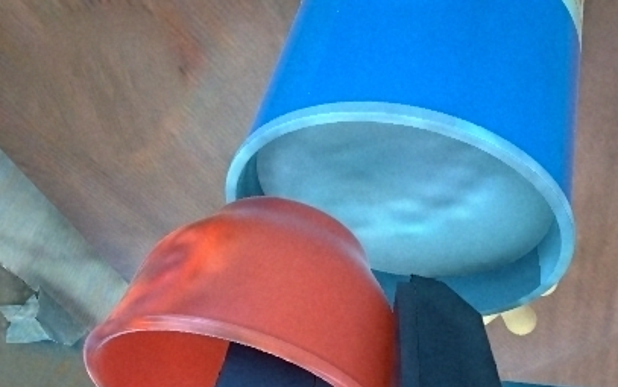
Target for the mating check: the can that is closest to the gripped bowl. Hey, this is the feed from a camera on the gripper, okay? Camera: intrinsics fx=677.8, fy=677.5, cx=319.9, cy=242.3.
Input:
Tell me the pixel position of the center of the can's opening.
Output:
[390, 236]
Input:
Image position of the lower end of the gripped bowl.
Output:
[290, 246]
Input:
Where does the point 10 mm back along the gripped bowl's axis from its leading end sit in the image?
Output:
[274, 292]
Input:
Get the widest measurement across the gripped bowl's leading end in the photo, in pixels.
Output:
163
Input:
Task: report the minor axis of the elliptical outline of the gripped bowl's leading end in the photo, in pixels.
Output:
95
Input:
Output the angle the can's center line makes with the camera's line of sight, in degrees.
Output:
56.8
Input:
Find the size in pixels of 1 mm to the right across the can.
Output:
5.4
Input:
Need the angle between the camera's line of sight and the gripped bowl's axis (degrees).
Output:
54.3
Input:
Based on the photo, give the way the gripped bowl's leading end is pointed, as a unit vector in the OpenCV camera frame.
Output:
[0.24, -0.76, 0.60]
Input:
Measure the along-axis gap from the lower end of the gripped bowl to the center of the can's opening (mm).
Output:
9.1
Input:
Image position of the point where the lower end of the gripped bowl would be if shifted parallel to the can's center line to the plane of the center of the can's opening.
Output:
[303, 206]
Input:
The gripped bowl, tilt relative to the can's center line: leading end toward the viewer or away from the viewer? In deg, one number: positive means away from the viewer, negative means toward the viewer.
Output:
5.6
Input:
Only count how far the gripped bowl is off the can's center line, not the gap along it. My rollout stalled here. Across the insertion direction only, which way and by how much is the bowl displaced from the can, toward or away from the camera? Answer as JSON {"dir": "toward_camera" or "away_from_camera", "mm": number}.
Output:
{"dir": "toward_camera", "mm": 2.2}
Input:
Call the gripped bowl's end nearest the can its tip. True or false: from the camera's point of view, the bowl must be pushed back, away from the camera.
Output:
True
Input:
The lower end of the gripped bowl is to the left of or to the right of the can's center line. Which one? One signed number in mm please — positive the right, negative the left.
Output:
-17.0
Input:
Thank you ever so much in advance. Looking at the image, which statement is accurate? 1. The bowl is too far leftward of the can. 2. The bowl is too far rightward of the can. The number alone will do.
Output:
1
